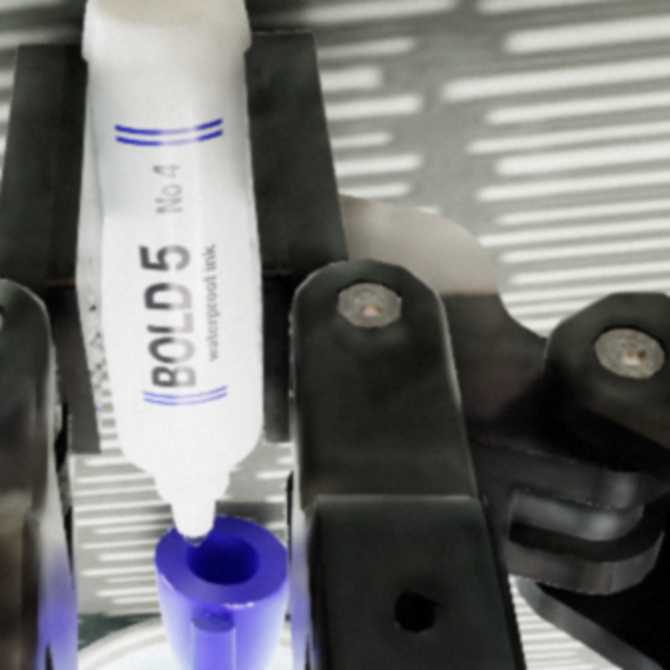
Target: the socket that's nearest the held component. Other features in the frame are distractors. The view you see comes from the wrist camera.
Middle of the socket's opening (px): [222, 559]
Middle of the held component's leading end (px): [195, 544]
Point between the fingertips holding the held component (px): [170, 117]
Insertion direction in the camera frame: [0.02, 0.63, 0.78]
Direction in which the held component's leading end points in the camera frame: [0.03, 0.61, 0.79]
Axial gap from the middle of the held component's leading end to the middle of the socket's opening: 0.8 mm
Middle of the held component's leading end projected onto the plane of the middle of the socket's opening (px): [195, 546]
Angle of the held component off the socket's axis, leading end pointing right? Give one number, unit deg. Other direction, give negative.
0.7
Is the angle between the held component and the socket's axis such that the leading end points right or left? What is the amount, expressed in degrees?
Right, 0.7 degrees
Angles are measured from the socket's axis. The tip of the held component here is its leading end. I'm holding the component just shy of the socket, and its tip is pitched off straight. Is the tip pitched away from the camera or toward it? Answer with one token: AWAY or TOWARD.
AWAY
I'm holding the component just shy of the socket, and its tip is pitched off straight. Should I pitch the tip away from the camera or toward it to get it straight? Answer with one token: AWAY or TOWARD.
TOWARD
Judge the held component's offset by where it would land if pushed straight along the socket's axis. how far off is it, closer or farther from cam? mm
farther, 2.5 mm
